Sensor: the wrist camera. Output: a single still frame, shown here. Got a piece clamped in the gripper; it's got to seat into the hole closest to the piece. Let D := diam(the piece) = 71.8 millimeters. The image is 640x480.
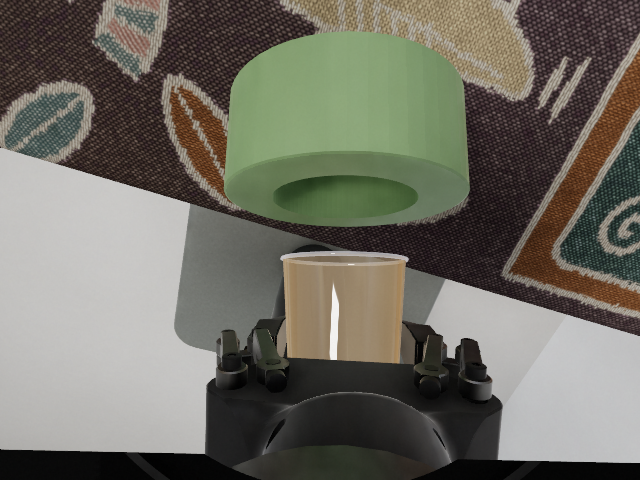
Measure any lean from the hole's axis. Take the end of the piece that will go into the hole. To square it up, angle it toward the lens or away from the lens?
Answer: Away from the lens
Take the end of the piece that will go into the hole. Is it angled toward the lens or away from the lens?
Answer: Toward the lens
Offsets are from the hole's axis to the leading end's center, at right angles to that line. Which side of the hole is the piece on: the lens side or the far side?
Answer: the far side
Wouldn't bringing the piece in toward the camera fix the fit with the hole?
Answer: Yes
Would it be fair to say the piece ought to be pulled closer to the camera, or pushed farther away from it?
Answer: pulled
